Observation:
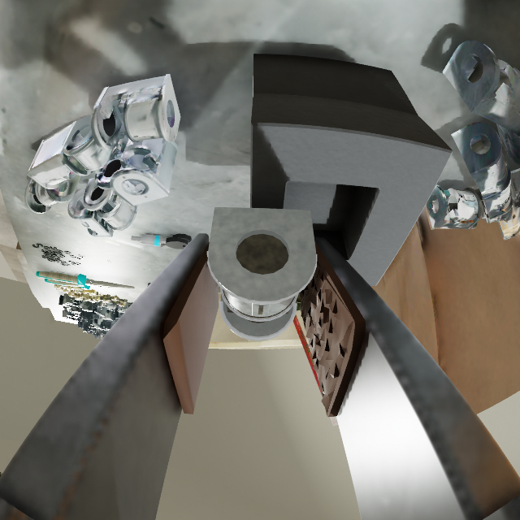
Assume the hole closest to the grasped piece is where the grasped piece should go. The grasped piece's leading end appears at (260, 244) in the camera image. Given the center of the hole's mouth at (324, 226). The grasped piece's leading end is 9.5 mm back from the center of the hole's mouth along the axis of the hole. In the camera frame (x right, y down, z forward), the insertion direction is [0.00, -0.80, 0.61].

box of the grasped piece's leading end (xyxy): [214, 207, 310, 272]
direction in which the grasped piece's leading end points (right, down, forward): [0.01, -0.84, 0.54]
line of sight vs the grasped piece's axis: 54°
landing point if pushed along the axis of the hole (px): (260, 225)
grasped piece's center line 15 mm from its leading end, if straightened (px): (260, 281)
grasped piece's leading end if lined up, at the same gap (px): (328, 246)

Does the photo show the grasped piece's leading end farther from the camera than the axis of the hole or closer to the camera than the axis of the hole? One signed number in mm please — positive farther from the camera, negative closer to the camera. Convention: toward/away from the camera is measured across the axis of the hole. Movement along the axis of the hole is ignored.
-4.4

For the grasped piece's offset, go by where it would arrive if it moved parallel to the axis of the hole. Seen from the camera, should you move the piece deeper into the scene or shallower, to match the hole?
Deeper

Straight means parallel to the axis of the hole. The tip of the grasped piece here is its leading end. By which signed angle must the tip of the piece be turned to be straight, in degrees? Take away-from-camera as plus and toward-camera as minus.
+5°

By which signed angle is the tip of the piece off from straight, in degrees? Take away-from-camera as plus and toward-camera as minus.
-5°
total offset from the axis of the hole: 24.0 mm
